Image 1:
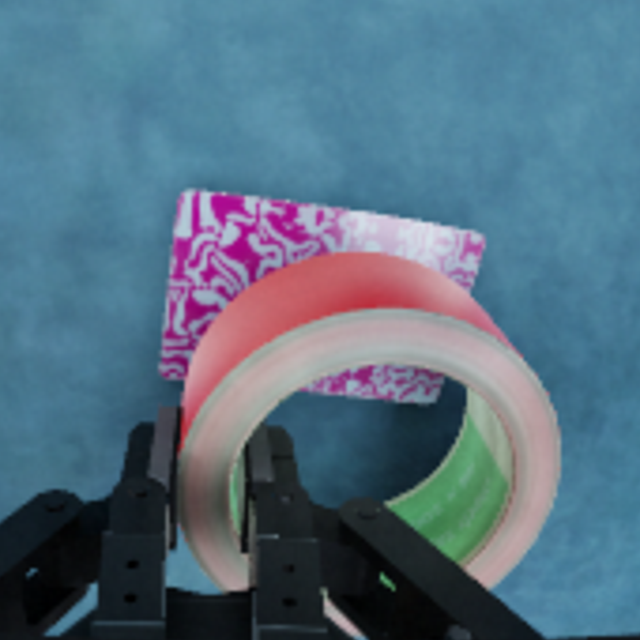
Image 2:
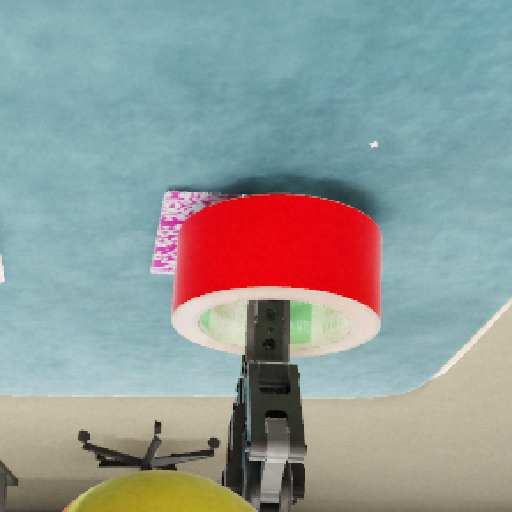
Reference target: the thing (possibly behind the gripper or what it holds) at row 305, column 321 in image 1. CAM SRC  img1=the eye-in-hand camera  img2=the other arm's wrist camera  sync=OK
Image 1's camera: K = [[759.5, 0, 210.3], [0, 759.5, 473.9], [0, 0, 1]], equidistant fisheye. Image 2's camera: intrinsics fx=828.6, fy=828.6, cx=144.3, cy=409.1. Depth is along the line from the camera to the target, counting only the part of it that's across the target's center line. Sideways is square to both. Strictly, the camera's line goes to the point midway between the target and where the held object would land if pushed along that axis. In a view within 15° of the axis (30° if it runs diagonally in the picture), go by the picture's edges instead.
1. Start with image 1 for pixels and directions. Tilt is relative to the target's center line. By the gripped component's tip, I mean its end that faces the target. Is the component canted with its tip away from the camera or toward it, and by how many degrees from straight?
Tip away from the camera, 5°

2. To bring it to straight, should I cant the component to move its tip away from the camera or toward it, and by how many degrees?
Tip toward the camera, 5°

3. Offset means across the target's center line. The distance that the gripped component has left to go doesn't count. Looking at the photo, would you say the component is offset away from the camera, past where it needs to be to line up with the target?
Yes

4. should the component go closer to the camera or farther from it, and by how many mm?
closer to the camera, 33.1 mm
